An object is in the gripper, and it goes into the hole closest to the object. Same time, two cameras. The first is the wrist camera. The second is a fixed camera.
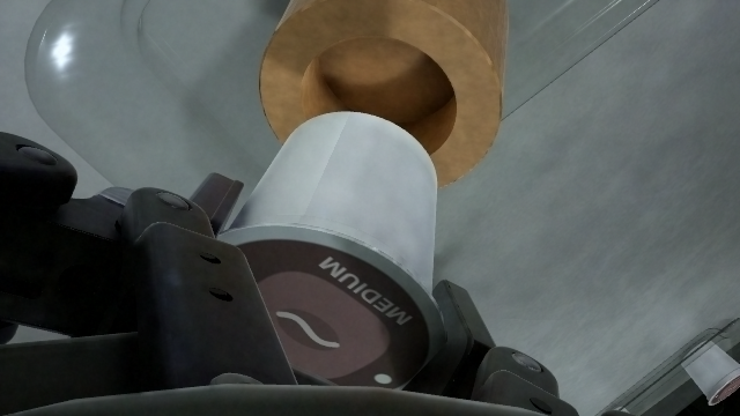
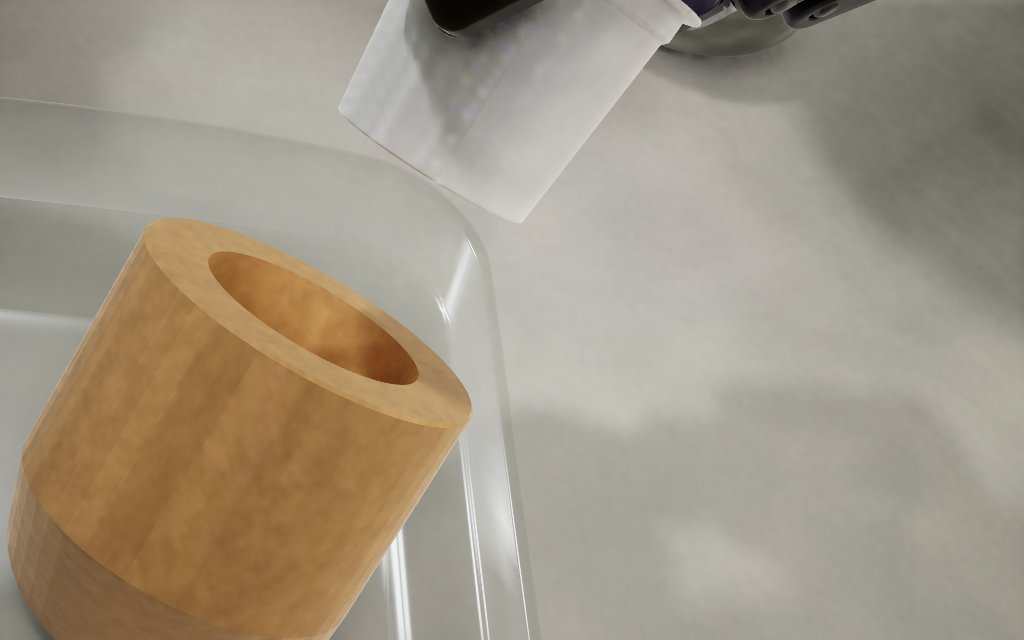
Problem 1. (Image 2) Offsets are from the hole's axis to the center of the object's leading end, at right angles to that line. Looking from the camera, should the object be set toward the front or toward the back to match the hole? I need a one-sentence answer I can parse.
It should be set toward the back.
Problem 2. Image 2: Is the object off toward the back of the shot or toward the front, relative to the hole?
Toward the front
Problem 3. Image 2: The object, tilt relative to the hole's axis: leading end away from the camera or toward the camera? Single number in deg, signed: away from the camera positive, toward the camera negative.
-1.4
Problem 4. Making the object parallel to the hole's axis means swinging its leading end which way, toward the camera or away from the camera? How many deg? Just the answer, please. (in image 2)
Away, 1.4°
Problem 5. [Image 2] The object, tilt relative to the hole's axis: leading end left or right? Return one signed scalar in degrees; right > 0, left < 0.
-0.5
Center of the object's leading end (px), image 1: (358, 177)
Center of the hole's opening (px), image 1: (377, 105)
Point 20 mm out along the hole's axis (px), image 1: (363, 153)
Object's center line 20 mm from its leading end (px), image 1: (338, 238)
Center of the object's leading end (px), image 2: (430, 165)
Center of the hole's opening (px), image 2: (315, 316)
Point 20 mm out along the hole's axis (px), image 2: (374, 218)
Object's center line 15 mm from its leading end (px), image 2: (477, 89)
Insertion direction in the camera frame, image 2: [-0.53, 0.83, 0.19]
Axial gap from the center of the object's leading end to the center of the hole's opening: 32.8 mm
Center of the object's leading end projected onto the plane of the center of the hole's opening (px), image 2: (332, 328)
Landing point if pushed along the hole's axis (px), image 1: (381, 95)
